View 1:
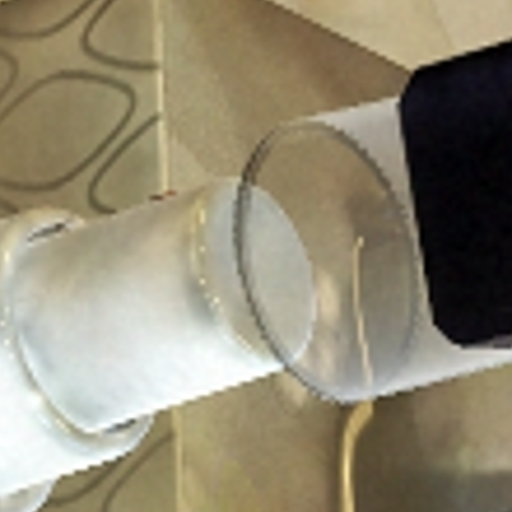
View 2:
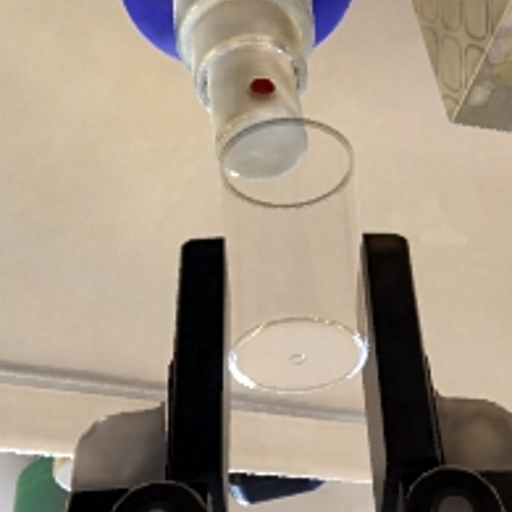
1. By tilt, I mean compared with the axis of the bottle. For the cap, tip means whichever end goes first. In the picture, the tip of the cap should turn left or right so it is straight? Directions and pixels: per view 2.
left
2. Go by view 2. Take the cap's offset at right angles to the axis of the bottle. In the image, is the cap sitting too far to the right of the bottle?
Yes
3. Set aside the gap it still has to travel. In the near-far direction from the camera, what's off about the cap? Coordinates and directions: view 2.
It's too far from the camera.
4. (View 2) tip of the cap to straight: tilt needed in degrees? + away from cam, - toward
+5°
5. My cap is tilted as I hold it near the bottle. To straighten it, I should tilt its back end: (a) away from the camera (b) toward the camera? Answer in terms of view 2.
b
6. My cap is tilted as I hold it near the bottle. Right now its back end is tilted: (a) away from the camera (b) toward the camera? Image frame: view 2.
a
